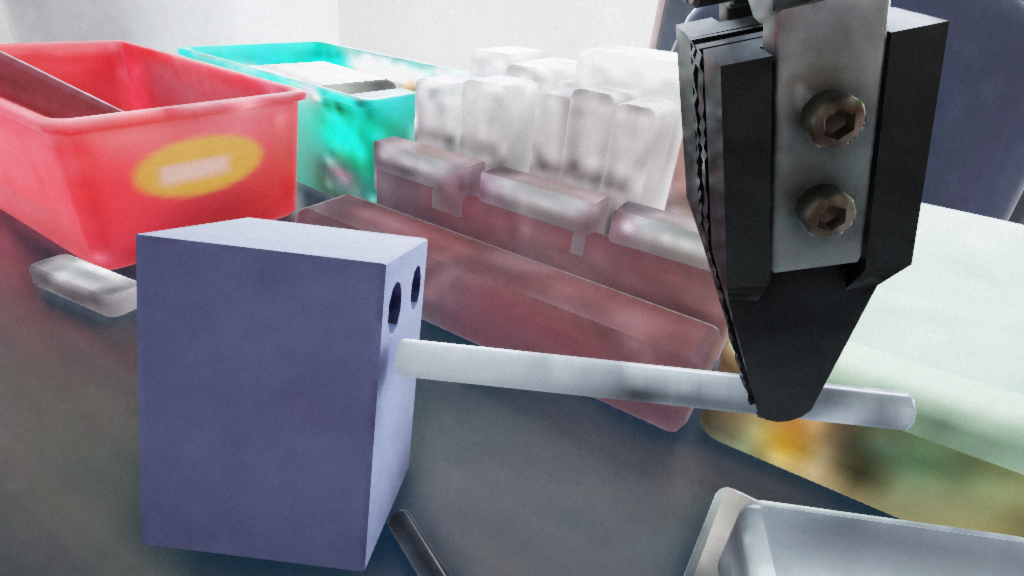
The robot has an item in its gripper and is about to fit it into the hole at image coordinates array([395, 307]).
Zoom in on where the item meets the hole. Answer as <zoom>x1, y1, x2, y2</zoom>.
<zoom>310, 250, 560, 500</zoom>
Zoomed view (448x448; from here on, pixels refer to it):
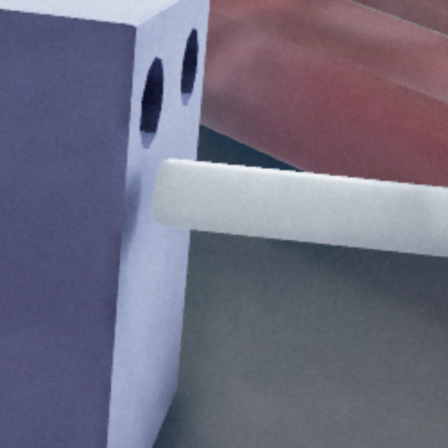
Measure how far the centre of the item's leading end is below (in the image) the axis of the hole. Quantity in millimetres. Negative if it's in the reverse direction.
8.2
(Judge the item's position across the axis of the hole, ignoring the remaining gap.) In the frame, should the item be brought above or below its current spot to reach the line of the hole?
Above
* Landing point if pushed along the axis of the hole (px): (134, 188)
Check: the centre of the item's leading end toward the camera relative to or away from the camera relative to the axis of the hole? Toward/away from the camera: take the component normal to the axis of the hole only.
Toward
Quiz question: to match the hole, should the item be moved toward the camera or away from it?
Away from it
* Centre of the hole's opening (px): (152, 103)
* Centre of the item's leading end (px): (159, 191)
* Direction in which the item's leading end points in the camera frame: [-0.99, -0.10, 0.02]
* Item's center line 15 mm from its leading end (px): (317, 208)
